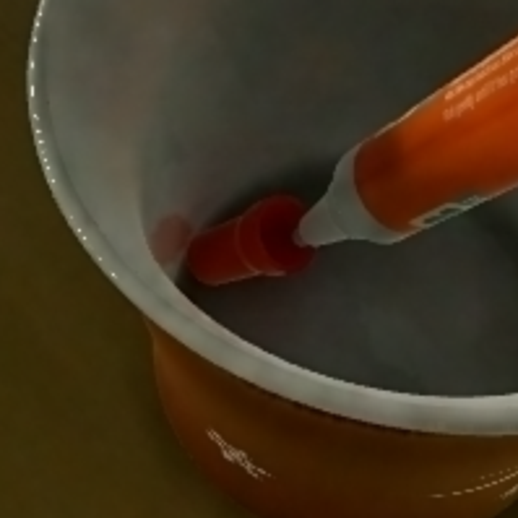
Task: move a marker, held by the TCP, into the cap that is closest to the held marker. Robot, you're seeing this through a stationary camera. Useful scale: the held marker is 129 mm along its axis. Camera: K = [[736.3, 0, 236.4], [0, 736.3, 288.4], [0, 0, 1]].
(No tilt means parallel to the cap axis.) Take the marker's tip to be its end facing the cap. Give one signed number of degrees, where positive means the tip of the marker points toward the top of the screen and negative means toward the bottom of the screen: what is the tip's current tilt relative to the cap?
-7
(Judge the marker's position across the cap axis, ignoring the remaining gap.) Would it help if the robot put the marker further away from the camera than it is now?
No
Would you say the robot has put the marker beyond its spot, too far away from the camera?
Yes
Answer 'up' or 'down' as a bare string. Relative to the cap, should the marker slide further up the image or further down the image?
up
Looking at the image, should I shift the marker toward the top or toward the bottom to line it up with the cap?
Shift it toward the top of the image.
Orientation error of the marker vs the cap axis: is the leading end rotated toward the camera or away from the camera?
Away
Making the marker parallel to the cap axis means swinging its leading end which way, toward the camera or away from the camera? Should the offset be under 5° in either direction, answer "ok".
Toward
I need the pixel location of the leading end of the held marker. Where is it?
[298, 238]
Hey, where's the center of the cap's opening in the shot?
[286, 233]
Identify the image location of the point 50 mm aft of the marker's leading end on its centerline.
[490, 130]
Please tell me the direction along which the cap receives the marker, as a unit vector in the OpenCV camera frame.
[-0.57, 0.13, 0.81]
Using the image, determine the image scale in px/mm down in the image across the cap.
5.2
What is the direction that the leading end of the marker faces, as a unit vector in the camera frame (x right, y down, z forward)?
[-0.43, 0.23, 0.87]
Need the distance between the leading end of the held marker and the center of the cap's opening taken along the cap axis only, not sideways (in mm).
1 mm
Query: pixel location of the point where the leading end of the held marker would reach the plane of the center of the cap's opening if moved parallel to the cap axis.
[295, 239]
